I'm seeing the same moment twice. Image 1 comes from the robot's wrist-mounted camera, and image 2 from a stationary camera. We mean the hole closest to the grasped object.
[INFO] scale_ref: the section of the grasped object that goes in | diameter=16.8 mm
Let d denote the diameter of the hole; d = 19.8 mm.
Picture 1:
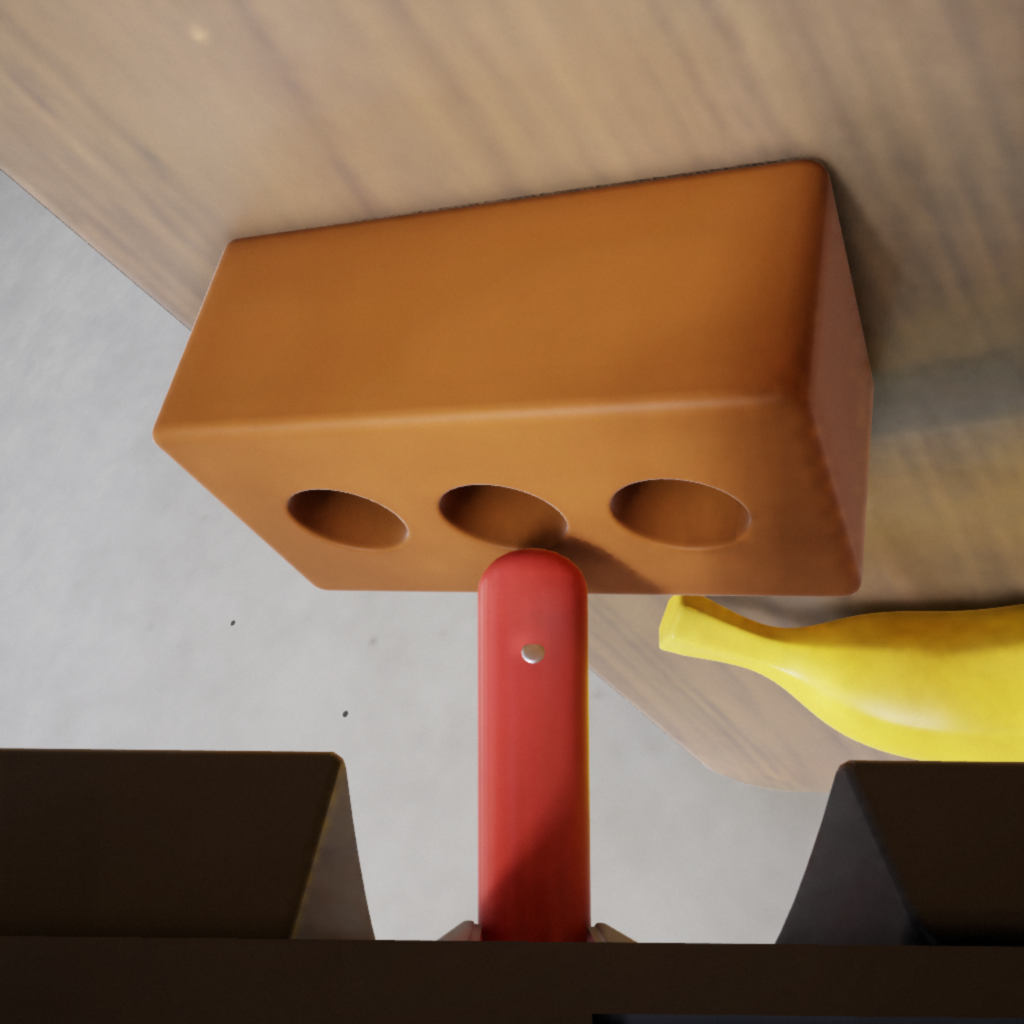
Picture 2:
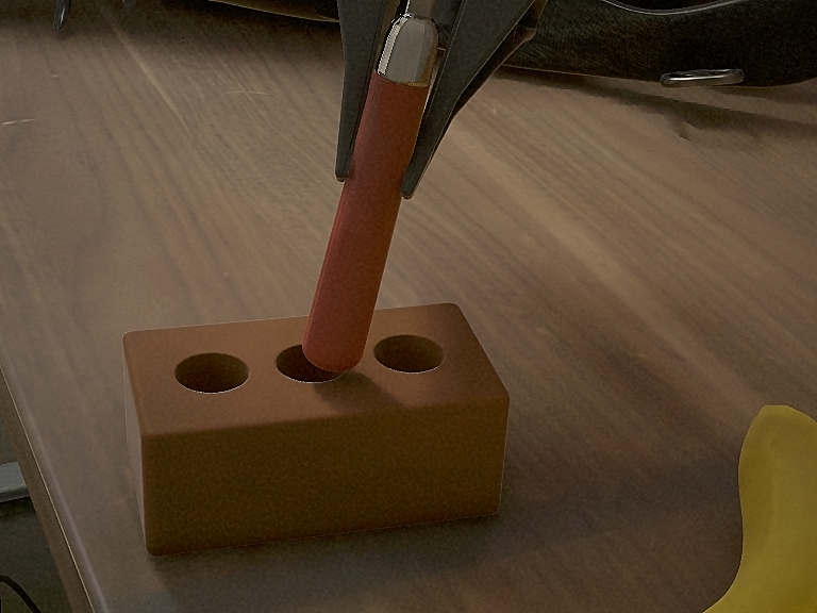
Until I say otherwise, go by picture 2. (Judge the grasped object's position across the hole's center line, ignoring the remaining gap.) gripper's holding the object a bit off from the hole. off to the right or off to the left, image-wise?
to the right
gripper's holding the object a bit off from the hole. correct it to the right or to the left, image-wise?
to the left
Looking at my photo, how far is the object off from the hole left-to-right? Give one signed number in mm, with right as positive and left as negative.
+4.4 mm
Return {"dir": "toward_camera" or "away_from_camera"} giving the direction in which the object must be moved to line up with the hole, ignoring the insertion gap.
{"dir": "away_from_camera"}
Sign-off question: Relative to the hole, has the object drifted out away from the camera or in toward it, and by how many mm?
In toward the camera, 5.6 mm
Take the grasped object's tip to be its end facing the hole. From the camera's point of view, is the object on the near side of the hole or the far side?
The near side.
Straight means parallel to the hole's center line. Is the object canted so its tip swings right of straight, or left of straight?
Left
